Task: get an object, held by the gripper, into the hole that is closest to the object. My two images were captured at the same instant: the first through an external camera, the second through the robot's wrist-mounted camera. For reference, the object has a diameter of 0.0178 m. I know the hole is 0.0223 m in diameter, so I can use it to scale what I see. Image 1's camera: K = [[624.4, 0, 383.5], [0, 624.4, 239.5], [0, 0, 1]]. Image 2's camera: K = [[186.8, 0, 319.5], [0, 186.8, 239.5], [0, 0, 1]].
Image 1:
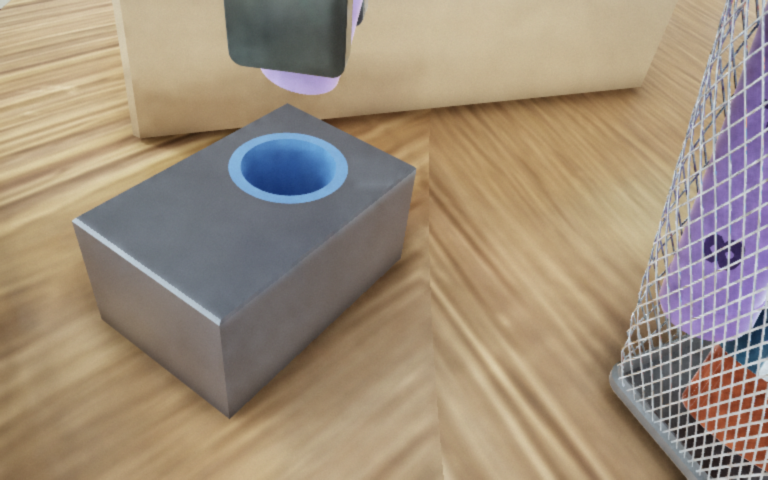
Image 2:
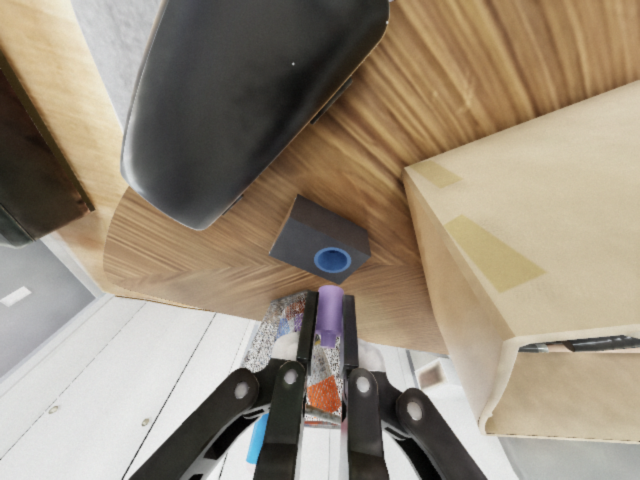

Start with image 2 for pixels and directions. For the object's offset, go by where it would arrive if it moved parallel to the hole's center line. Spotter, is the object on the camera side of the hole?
No

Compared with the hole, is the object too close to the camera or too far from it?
Too far

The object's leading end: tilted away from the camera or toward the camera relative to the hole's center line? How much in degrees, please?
Toward, 11 deg
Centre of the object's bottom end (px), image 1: (299, 72)
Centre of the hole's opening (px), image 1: (289, 165)
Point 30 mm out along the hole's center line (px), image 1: (289, 45)
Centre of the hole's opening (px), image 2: (332, 260)
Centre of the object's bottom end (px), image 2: (331, 290)
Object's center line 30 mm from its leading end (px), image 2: (328, 341)
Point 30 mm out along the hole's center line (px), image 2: (330, 296)
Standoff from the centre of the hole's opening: 24.4 mm
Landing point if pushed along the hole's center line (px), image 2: (332, 262)
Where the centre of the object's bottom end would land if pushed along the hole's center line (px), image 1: (297, 166)

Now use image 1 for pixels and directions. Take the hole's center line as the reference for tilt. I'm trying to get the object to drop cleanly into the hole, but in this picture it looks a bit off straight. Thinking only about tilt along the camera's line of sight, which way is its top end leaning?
Toward the camera

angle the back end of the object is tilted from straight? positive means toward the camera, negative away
+3°
